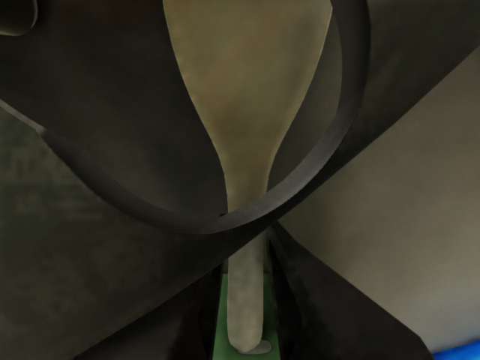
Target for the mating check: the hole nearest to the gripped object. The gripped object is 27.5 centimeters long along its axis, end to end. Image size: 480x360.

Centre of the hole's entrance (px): (253, 346)
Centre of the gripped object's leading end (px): (244, 345)
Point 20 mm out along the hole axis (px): (254, 330)
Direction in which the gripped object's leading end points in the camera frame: [0.00, 0.97, 0.24]
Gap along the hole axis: 1 mm
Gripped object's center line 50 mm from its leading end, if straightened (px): (245, 300)
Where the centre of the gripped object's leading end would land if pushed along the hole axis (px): (244, 346)
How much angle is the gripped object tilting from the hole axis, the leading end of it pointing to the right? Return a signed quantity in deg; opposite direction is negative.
1
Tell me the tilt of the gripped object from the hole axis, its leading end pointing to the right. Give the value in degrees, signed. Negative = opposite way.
1
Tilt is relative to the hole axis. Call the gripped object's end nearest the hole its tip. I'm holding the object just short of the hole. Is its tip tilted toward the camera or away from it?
Toward the camera.
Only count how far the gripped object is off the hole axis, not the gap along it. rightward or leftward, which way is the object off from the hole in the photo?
leftward
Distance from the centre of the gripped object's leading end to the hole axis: 7 mm
